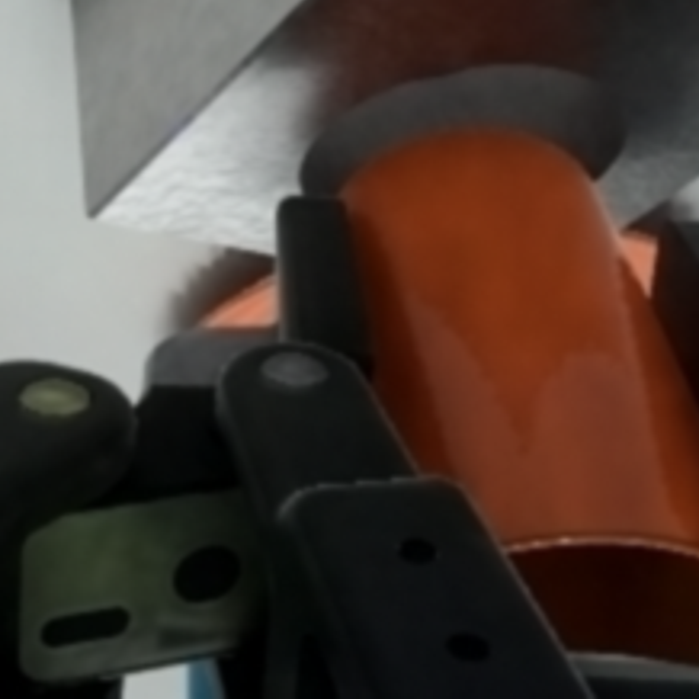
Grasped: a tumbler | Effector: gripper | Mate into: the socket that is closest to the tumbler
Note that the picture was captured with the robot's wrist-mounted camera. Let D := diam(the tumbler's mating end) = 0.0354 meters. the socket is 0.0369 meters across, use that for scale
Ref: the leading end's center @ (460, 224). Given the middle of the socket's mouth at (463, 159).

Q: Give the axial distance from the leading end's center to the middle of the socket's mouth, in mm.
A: 6.7 mm

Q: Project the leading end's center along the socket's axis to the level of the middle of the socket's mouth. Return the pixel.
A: (449, 172)

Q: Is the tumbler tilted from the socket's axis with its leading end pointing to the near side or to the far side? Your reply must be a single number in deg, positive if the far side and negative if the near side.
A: +15.2

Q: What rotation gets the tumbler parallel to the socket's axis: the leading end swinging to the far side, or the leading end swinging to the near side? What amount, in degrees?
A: Near side, 15.2°

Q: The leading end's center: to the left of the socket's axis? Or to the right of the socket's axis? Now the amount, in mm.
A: Left, 1.8 mm

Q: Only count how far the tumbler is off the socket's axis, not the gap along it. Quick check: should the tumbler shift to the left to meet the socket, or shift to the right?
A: It should shift to the right.

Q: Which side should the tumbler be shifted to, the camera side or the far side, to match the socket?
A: The camera side, 2.3 mm.

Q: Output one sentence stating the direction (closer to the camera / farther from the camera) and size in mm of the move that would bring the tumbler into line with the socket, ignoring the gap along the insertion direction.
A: Move it 2.3 mm closer to the camera.

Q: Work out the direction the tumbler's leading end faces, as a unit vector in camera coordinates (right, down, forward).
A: [-0.05, -0.66, 0.75]

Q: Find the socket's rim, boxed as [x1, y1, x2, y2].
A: [299, 65, 628, 239]

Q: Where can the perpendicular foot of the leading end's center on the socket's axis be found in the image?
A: (474, 211)

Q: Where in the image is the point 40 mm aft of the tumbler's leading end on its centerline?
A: (525, 540)

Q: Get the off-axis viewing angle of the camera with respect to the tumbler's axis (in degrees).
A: 47.6°

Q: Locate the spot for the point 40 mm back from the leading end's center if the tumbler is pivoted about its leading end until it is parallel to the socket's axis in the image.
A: (538, 585)
